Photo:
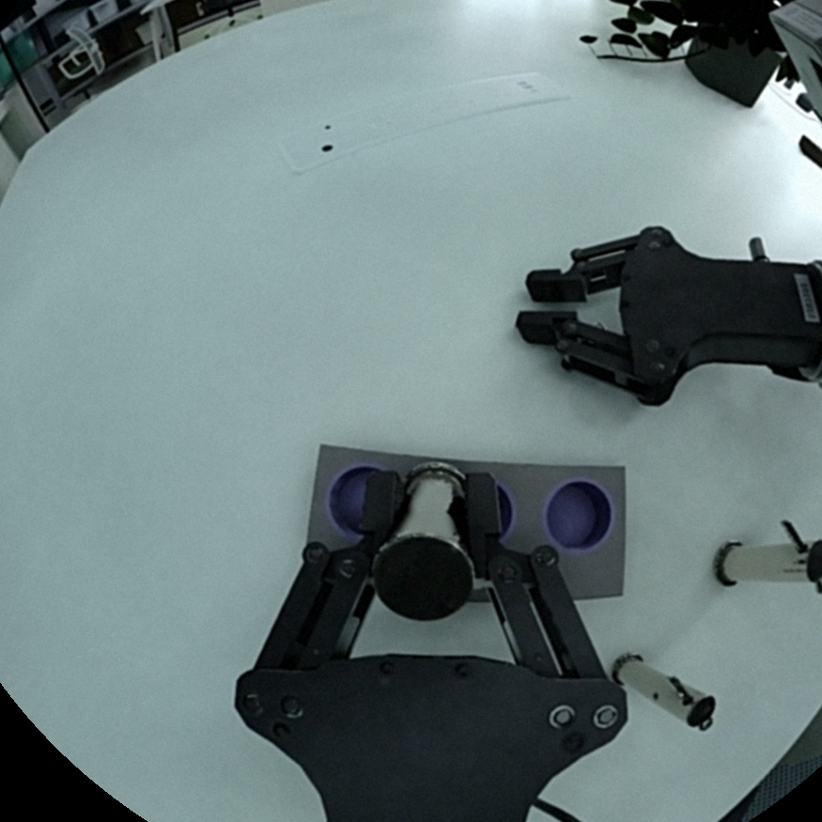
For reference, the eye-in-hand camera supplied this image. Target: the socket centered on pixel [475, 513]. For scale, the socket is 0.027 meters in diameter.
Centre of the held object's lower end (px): [435, 497]
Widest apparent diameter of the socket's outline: 74 px
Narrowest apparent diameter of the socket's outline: 71 px
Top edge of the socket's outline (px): [475, 477]
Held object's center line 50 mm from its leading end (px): [427, 552]
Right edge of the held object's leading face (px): [472, 498]
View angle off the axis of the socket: 7°
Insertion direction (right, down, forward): [-0.05, 0.42, 0.91]
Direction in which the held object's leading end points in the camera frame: [0.01, 0.12, 0.99]
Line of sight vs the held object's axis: 15°
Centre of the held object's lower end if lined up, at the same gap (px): [477, 512]
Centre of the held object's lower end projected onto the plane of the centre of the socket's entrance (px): [435, 498]
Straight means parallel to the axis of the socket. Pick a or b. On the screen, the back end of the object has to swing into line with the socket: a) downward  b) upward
b
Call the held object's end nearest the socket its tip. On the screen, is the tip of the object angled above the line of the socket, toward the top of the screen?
Yes
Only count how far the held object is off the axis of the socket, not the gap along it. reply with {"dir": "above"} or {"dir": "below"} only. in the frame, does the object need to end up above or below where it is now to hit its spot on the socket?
{"dir": "below"}
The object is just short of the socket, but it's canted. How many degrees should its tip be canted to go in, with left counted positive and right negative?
+3°
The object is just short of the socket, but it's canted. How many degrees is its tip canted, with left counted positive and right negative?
-3°
